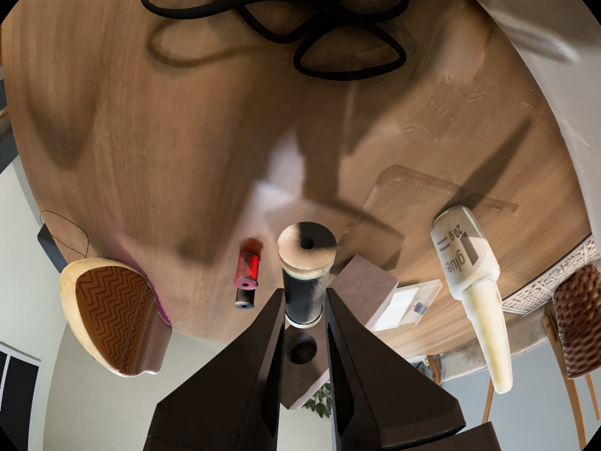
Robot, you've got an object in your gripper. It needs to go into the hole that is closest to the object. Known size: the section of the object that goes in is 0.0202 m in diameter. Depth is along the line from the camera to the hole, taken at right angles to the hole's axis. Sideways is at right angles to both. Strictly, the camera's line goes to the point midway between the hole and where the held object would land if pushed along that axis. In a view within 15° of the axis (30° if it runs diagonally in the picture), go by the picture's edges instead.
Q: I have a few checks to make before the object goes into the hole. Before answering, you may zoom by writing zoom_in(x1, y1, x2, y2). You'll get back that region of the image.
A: zoom_in(180, 190, 390, 400)
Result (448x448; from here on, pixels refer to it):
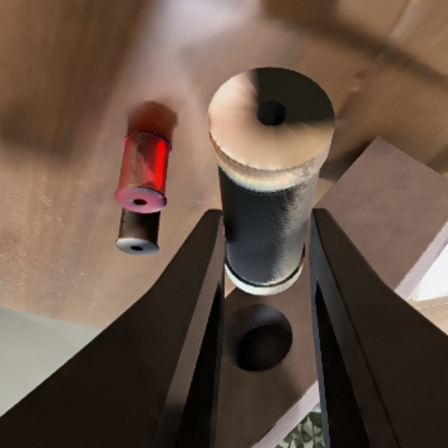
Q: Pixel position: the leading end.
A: (263, 259)
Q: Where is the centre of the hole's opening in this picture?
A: (256, 337)
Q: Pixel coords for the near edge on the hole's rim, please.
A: (271, 368)
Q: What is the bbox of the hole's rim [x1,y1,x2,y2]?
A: [221, 304, 292, 371]
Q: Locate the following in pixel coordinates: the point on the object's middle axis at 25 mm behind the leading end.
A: (266, 217)
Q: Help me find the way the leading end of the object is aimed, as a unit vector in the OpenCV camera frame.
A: [-0.01, 0.66, 0.75]
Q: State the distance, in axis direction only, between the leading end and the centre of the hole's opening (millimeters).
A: 28.9
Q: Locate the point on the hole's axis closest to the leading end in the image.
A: (239, 311)
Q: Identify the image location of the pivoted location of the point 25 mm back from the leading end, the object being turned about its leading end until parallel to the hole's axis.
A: (248, 217)
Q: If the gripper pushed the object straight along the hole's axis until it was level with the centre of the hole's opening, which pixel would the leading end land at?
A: (276, 293)
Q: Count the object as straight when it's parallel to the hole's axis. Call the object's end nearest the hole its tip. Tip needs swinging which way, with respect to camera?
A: Toward the camera.
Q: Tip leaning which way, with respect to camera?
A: Away from the camera.
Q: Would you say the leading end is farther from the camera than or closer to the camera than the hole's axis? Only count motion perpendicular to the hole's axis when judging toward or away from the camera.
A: farther
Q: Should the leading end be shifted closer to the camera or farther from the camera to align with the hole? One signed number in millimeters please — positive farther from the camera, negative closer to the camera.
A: -10.1
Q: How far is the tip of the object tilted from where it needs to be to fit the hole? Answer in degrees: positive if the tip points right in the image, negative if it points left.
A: -8.0°
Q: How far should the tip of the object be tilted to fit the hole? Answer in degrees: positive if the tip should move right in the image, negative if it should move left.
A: +8.0°
